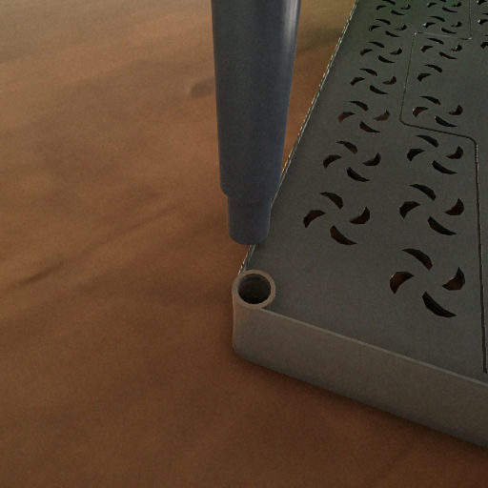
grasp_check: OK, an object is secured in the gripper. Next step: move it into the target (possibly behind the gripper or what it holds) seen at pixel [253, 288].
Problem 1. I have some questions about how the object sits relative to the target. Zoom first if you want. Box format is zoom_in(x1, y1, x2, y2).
zoom_in(100, 70, 390, 360)
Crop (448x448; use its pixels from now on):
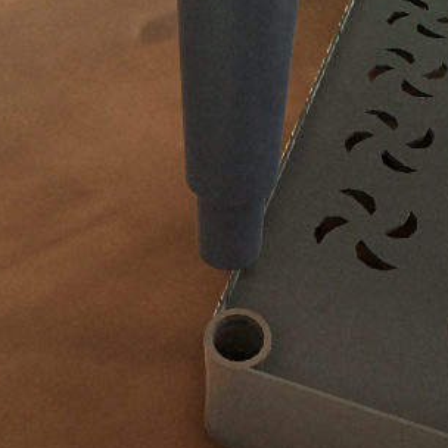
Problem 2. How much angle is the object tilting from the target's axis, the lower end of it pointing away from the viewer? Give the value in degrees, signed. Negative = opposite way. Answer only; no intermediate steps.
-6
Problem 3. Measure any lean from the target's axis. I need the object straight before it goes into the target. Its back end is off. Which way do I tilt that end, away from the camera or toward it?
Toward the camera.
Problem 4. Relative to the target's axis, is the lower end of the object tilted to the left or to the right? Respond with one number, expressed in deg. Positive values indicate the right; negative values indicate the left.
-1
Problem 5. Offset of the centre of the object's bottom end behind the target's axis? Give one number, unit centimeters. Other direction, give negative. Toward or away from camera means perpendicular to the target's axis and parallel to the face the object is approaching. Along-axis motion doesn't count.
+0.3
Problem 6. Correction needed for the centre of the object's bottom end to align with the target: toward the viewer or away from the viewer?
toward
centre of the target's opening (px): (237, 337)
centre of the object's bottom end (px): (228, 246)
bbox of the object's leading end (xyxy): [197, 225, 260, 270]
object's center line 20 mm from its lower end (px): (231, 165)
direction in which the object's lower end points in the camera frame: [-0.01, 0.66, 0.75]
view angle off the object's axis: 44°
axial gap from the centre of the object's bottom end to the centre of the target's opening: 3.2 cm
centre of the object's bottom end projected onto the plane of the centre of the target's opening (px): (227, 325)
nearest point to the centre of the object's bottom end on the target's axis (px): (241, 259)
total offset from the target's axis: 0.4 cm
